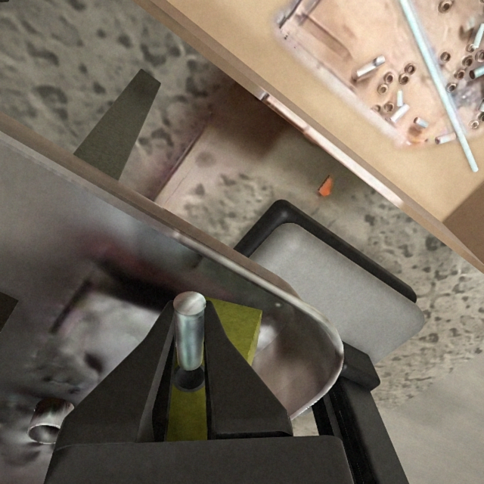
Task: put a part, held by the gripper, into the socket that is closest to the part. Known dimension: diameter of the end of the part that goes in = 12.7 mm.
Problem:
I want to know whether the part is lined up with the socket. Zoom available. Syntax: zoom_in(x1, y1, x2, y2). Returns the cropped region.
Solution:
zoom_in(120, 260, 280, 420)
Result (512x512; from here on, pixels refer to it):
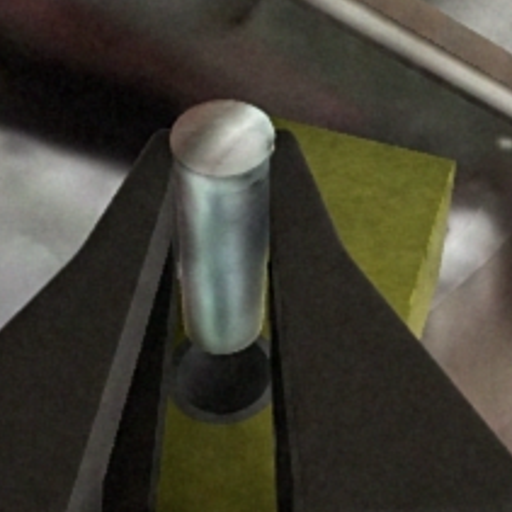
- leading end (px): (223, 321)
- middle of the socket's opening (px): (224, 372)
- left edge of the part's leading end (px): (183, 323)
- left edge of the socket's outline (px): (176, 375)
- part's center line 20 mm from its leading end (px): (223, 237)
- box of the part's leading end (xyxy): [183, 288, 263, 356]
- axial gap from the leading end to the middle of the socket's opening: 7.8 mm
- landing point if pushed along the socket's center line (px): (223, 354)
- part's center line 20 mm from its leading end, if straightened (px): (224, 229)
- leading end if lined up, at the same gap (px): (224, 339)

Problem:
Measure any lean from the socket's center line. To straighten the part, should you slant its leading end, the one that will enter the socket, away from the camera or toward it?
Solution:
toward

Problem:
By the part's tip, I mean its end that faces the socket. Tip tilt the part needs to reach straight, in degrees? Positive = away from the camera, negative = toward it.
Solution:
-3.9°

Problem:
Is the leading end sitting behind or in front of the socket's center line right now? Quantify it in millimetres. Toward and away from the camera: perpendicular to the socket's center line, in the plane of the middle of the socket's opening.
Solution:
3.3 mm behind

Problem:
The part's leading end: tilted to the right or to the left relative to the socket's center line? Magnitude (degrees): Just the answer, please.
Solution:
0.3° right
